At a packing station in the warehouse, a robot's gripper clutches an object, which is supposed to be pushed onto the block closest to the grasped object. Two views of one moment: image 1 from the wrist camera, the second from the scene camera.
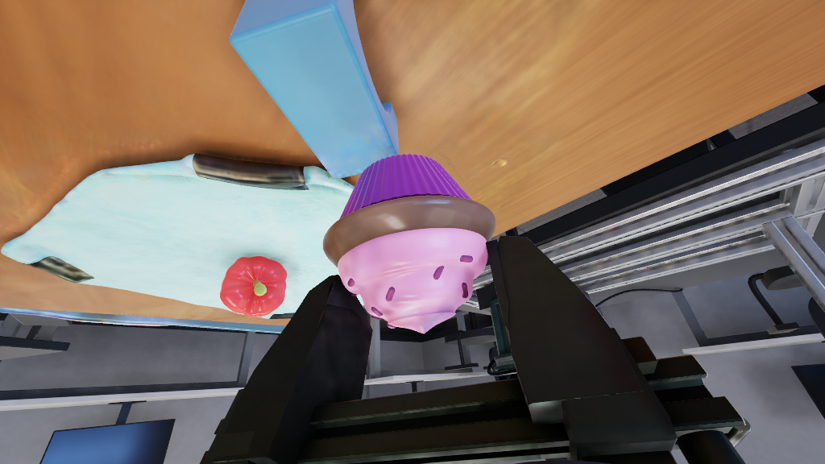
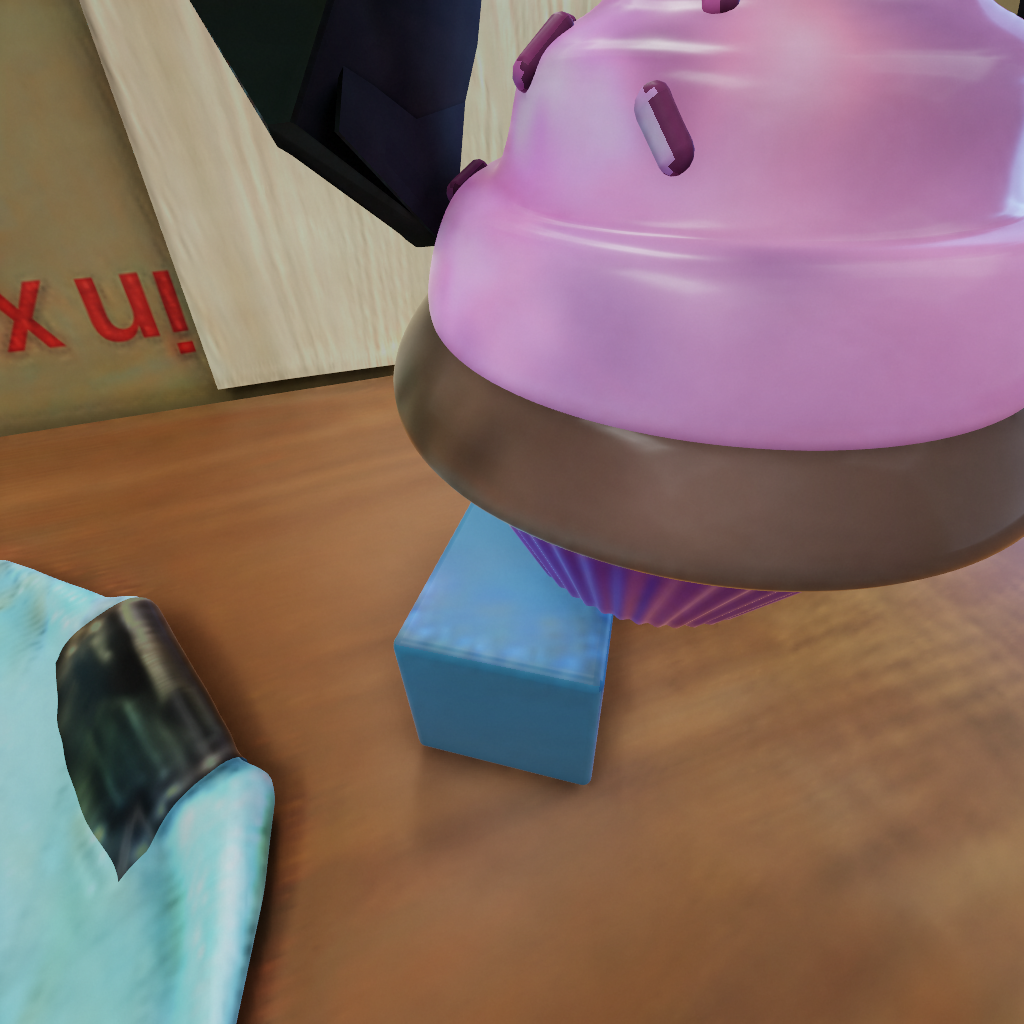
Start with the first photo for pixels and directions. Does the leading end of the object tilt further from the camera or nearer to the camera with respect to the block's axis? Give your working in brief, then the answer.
Leading end at (401, 178)
50 mm back along its center line: (422, 326)
If it were straight, that would be at (412, 324)
The difference has a component of 4.4 px further from the camera
At about 0.92 px/mm, that's 4.4 / 0.92 = 4.8 mm
Its back end leans asin(4.8 / 50) = 6° that way, so its leading end points nearer to the camera
Answer: nearer
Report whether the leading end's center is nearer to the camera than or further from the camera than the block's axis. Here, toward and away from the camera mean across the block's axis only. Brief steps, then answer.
The first photo: leading end at (401, 178), block at (334, 118)
The second photo: leading end at (646, 530), block at (537, 529)
Let g be the gap along the axis, d the offset away from the first photo's camera, and s the offset to the right in the first photo
s ≈ 23.0 mm
In the first photo it looks 15.6 mm out along the axis: 0.64 g + 0.75 d - 0.13 s = 15.6
In the second photo it looks -0.1 mm out along the axis: 0.78 g - 0.53 d - 0.35 s = -0.1
Solving: g = 17.1 mm, d = 10.2 mm
Answer: further
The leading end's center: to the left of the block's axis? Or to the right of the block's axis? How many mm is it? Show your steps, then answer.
Leading end at (401, 178), block at (334, 118)
Gap along the axis ≈ 17.0 mm
Pushed straight on, it lands at (398, 144)
Its miss has a component of 64.8 px to the right
Scale that way ≈ 2.81 px/mm
Offset = 64.8 / 2.81 = 23.1 mm
Answer: right, 23.1 mm
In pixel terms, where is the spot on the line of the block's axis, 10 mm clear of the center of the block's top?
(332, 139)
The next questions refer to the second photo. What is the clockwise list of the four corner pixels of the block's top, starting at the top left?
(500, 442), (634, 455), (604, 688), (387, 644)
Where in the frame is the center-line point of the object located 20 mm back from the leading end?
(680, 388)
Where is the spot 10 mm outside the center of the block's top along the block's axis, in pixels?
(537, 483)
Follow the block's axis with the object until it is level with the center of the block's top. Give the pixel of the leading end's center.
(631, 620)
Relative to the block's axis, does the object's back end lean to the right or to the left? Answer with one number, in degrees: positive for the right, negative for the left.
1
